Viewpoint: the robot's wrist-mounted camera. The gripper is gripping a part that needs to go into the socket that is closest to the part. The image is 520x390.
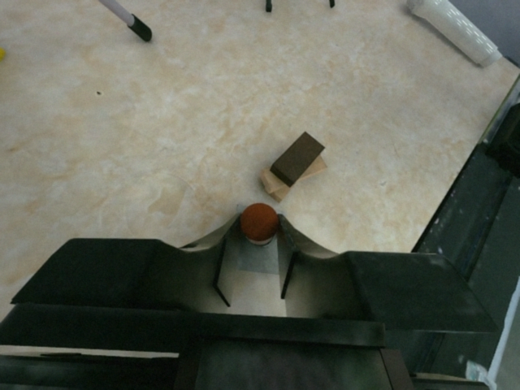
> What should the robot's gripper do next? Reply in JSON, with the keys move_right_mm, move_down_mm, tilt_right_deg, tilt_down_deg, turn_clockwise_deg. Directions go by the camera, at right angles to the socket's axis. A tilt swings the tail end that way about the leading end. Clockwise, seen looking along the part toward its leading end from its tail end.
{"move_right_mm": 4.3, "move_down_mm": 1.2, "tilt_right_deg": 9, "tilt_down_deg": 4, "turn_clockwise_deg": 0}

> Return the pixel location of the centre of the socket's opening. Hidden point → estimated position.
x=262, y=230

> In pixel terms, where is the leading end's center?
x=259, y=228

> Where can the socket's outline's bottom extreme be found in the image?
x=262, y=246

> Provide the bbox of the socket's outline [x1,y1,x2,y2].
[247, 214, 278, 246]

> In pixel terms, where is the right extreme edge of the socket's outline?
x=278, y=230

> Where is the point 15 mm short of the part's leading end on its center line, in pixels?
x=259, y=224

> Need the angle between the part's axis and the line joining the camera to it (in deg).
10

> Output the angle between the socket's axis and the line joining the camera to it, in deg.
11

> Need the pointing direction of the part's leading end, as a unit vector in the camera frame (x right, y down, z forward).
[0.01, 0.37, 0.93]

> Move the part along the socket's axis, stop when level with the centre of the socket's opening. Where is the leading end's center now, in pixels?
x=258, y=229
